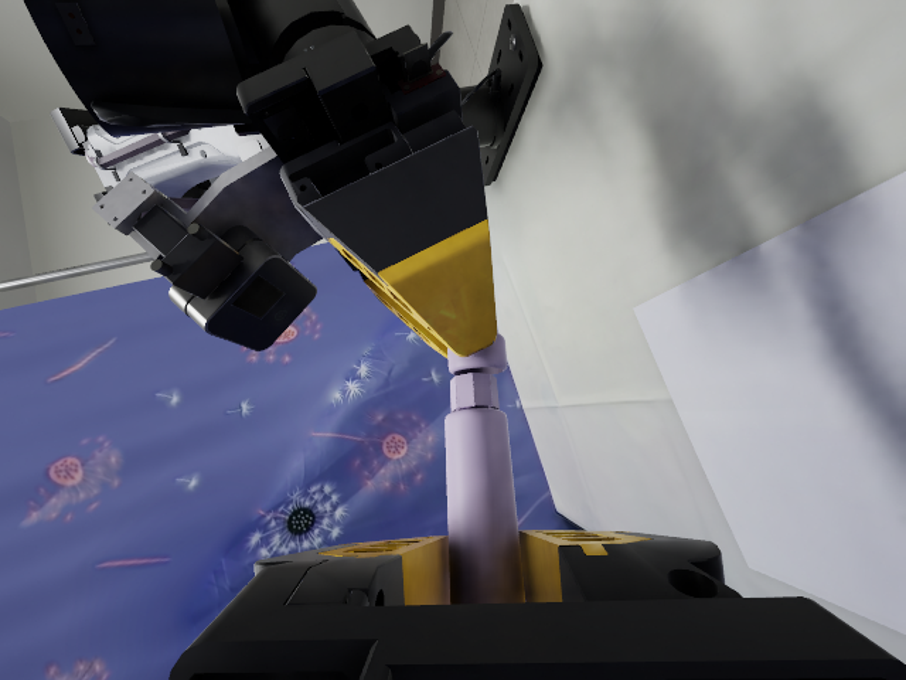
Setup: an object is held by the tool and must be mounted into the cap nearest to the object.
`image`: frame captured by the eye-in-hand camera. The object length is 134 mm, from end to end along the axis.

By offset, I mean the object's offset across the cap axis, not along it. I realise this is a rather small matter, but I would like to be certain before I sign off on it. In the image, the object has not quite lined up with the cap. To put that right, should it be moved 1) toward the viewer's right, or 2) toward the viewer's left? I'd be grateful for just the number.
1

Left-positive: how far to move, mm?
-2.1 mm

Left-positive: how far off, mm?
2.1 mm

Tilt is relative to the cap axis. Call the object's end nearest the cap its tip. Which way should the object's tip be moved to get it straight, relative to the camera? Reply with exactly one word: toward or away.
toward

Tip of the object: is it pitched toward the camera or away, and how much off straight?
Away, 8°

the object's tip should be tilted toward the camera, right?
yes
